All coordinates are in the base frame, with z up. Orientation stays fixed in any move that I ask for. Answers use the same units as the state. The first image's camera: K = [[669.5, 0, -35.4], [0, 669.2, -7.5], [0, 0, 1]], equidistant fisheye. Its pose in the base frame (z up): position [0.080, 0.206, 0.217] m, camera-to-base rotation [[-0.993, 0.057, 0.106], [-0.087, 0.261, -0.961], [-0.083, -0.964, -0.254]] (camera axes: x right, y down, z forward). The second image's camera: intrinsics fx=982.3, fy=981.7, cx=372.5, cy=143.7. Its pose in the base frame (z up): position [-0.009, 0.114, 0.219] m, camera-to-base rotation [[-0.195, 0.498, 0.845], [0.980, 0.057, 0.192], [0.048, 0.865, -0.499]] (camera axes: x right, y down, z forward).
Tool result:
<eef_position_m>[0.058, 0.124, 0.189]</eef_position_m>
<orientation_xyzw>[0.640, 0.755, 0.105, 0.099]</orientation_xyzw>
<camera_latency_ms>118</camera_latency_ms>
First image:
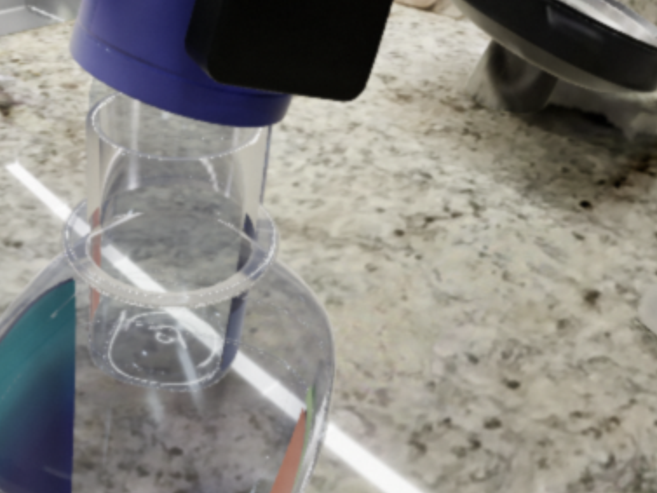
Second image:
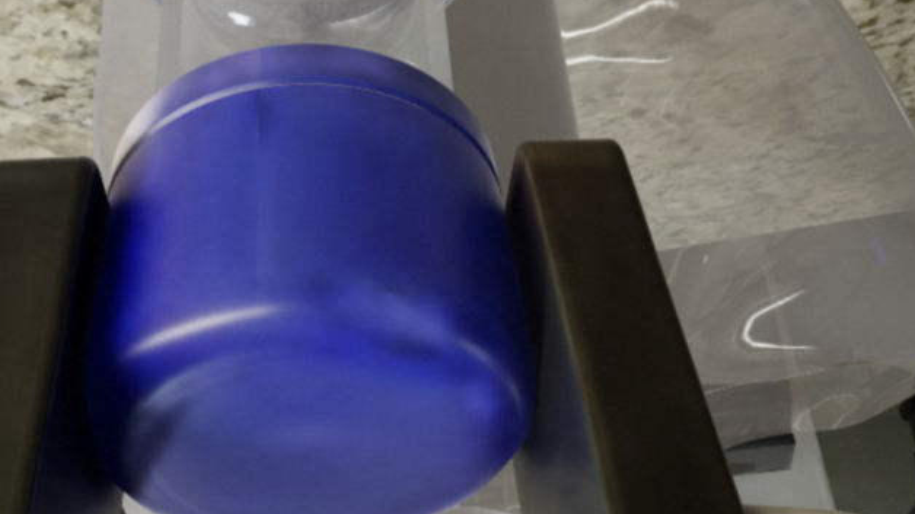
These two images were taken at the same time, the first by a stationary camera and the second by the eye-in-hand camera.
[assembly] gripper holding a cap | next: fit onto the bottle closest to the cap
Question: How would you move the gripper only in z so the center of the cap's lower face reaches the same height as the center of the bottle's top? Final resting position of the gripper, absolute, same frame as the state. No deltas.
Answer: [0.058, 0.124, 0.183]
